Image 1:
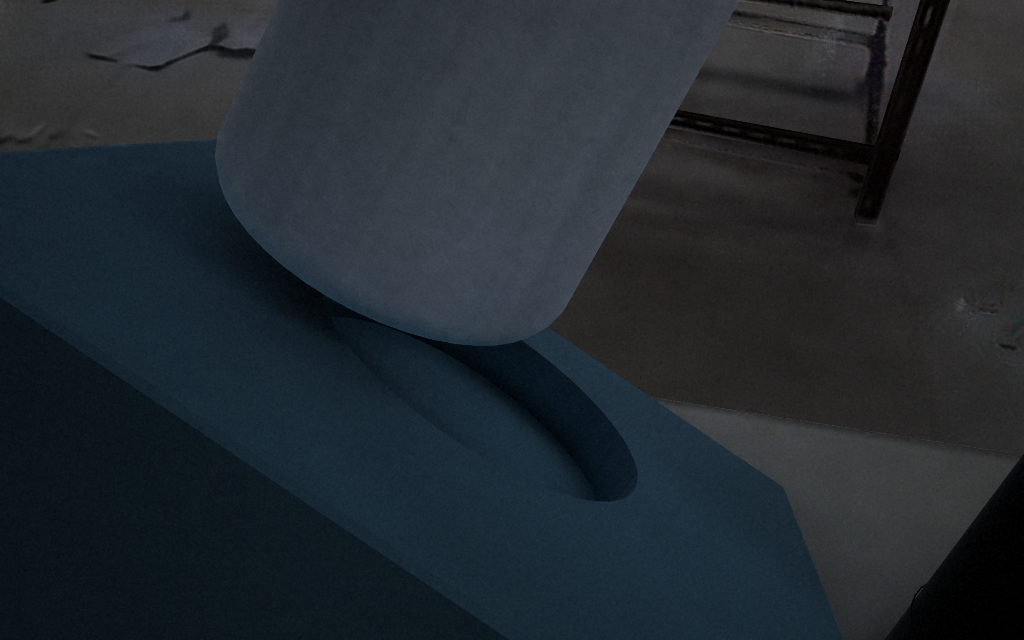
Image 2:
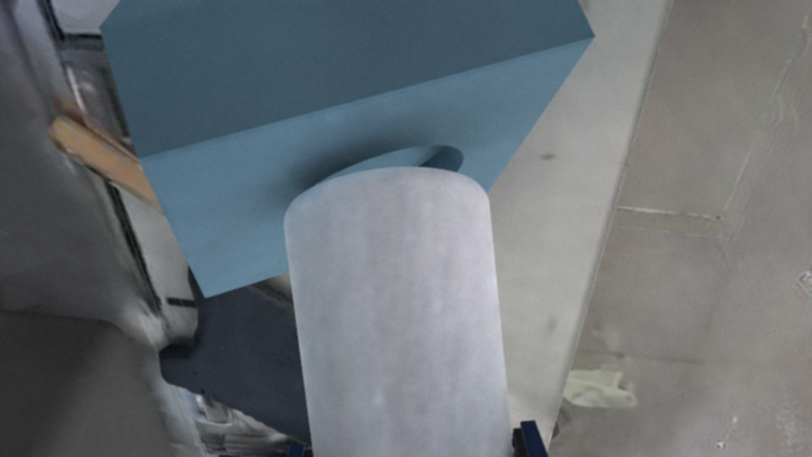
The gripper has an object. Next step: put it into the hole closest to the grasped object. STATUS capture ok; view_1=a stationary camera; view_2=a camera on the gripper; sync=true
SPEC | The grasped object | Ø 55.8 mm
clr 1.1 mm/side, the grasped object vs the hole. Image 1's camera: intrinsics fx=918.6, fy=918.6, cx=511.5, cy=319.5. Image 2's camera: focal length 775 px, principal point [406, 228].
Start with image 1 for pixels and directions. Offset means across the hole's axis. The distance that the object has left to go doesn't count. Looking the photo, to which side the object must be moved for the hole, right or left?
Right
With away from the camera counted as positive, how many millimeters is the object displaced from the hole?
-2 mm
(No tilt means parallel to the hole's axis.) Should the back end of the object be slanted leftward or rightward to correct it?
It should be slanted rightward.
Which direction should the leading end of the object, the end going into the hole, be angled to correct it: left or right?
left
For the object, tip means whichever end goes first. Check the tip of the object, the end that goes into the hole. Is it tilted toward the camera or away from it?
Away from it
